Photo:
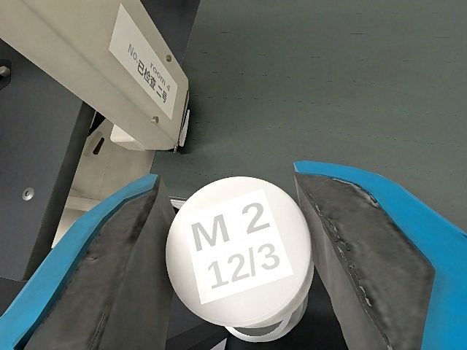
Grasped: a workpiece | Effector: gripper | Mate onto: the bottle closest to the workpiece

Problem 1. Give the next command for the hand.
Swing the workpiece's back end 2 degrees to the right and 7 degrees toward the bottom of the picture, pivoting on its leading end. Shift the workpiece 4.3 mm to the left and 14.5 mm toward the bottom of the picture. Then push it straight on.
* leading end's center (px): (251,260)
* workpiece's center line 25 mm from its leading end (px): (235,244)
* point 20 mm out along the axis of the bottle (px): (246,301)
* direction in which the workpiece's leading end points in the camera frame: [0.22, 0.42, 0.88]
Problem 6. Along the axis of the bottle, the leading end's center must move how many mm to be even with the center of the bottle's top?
Unclear from nearly end-on: probably 32 to 47 mm. A look from the side would help.
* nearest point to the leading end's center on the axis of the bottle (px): (239,305)
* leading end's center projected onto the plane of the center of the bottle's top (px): (262,263)
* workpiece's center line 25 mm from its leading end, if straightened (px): (238,256)
